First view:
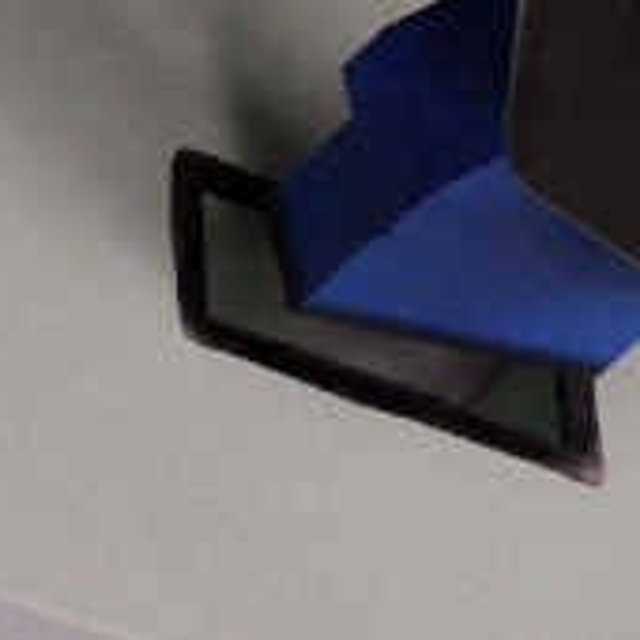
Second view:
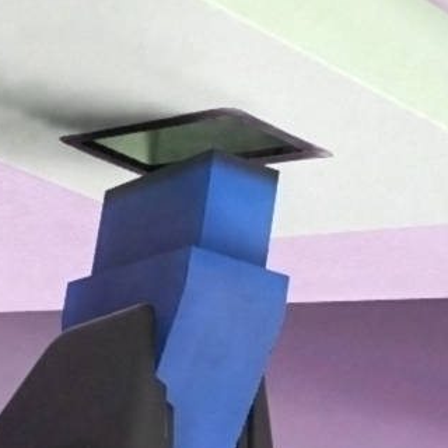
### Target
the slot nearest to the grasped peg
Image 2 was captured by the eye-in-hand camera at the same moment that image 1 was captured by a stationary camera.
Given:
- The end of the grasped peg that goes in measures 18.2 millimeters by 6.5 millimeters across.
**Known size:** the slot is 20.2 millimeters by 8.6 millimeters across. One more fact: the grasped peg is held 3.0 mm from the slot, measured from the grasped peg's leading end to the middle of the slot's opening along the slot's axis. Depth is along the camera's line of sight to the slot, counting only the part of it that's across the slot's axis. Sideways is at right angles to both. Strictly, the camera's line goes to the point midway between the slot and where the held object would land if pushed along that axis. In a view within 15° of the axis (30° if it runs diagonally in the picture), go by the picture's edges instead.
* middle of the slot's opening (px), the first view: (386, 314)
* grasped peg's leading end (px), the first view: (430, 288)
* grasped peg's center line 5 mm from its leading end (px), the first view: (493, 232)
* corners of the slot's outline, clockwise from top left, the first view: (199, 177), (561, 307), (571, 450), (206, 321)
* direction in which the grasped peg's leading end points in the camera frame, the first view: [-0.56, 0.50, 0.66]
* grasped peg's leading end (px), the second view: (188, 181)
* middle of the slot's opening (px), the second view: (187, 146)
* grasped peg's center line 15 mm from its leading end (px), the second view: (161, 352)
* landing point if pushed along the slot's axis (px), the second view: (194, 147)
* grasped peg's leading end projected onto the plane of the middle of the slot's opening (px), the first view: (395, 323)
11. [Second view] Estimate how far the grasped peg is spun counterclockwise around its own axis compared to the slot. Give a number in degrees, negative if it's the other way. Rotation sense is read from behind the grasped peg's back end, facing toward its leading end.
11.3
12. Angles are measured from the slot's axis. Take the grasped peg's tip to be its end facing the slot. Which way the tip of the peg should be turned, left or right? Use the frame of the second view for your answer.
It should be turned to the right.
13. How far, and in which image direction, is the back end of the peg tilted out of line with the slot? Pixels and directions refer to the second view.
2.1° to the right
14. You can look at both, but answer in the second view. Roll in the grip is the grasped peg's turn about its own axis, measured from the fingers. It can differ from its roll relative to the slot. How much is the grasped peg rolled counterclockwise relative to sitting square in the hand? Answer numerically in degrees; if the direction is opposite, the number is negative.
13.6
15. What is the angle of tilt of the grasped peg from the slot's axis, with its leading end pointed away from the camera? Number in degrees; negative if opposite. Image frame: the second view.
2.2
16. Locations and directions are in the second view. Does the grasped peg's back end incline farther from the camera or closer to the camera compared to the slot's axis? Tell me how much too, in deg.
closer, 2.2 deg
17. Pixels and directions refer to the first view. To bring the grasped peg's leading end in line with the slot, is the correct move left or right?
left
